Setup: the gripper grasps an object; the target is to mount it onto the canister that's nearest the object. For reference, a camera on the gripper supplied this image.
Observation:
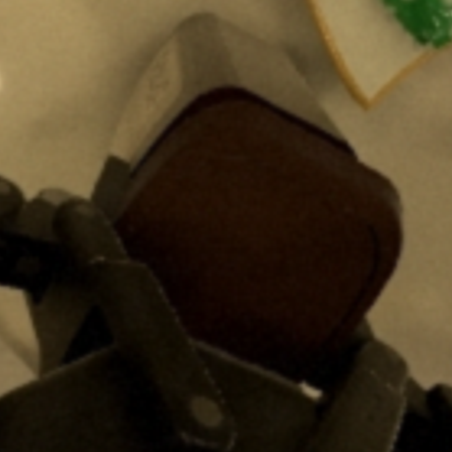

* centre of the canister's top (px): (210, 247)
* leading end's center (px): (215, 285)
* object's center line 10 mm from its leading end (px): (213, 308)
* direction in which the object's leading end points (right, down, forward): [0.12, -0.59, 0.80]
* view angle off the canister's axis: 34 degrees
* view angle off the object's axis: 38 degrees
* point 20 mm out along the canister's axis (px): (215, 287)
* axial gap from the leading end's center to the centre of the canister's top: 18 mm
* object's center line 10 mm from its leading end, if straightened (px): (218, 308)
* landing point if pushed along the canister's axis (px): (210, 249)

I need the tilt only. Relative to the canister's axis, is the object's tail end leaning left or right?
left
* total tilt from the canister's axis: 7 degrees
